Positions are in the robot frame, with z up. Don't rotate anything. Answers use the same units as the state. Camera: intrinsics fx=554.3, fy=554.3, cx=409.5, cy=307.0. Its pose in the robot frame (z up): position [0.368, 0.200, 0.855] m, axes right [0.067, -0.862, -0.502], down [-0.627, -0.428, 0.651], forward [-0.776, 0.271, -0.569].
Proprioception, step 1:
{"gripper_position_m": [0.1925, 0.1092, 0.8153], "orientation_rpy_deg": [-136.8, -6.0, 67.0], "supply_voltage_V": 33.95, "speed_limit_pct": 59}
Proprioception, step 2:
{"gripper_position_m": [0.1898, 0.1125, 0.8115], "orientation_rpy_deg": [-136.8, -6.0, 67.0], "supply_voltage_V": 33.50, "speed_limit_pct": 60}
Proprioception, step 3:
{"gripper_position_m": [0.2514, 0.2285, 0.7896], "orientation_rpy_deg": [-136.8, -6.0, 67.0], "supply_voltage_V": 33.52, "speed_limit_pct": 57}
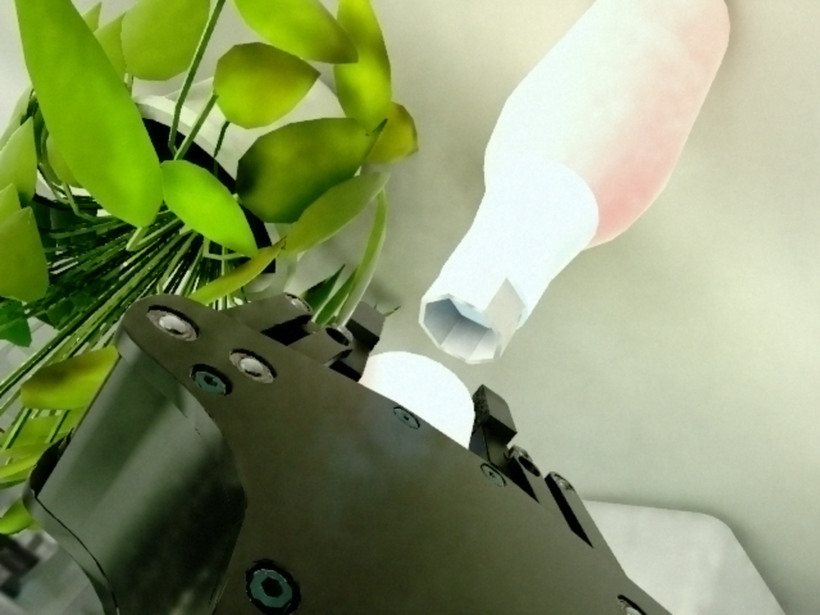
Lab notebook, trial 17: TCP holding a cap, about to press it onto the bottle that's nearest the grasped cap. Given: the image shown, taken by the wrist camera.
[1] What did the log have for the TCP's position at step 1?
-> [0.1925, 0.1092, 0.8153]
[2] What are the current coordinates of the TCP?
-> [0.2514, 0.2285, 0.7896]
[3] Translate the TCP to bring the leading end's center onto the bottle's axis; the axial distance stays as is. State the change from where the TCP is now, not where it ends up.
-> [0.0000, -0.0001, 0.0000]
